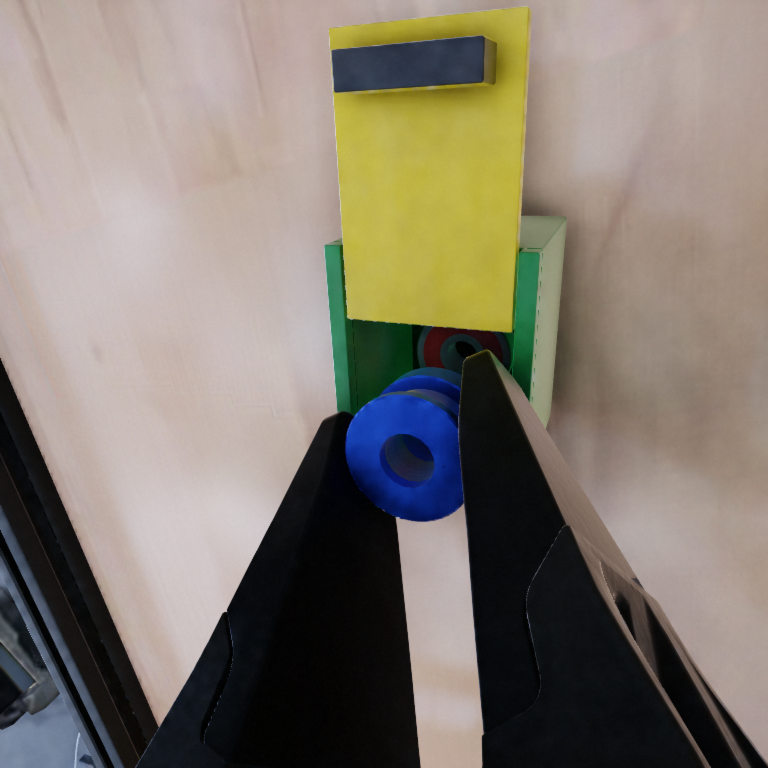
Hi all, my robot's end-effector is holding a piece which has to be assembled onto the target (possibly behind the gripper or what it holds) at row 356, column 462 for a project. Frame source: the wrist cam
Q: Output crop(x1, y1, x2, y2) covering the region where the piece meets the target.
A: crop(340, 270, 610, 540)
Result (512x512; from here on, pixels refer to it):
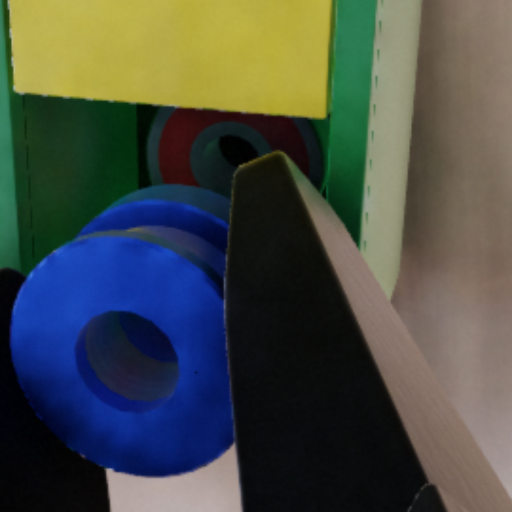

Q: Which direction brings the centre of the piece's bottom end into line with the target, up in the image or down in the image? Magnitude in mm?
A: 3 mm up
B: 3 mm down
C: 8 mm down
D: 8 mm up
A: A

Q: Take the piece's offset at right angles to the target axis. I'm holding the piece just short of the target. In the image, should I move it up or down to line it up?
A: up

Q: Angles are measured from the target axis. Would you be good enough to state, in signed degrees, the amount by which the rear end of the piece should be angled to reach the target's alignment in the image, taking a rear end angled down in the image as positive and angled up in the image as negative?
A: +4.6°

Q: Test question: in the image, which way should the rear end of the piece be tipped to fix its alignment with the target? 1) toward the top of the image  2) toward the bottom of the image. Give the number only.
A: 2

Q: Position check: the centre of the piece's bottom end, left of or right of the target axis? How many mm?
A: 2 mm right

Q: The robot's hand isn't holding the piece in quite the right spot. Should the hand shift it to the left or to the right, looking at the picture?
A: It should shift it to the left.

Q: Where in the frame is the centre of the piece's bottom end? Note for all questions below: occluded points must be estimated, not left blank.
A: (184,294)

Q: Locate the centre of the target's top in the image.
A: (231,163)

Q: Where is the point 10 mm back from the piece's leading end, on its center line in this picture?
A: (144,340)

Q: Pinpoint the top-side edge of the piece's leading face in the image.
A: (192,184)

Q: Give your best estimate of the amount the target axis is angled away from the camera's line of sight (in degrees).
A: 25.5

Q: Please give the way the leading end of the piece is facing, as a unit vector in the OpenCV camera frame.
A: [0.39, -0.31, 0.87]

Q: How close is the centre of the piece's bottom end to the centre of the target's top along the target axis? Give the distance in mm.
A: 23 mm

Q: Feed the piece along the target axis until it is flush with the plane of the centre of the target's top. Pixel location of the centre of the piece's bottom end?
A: (249,196)

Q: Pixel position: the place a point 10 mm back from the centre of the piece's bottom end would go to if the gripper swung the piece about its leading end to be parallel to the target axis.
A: (147,350)
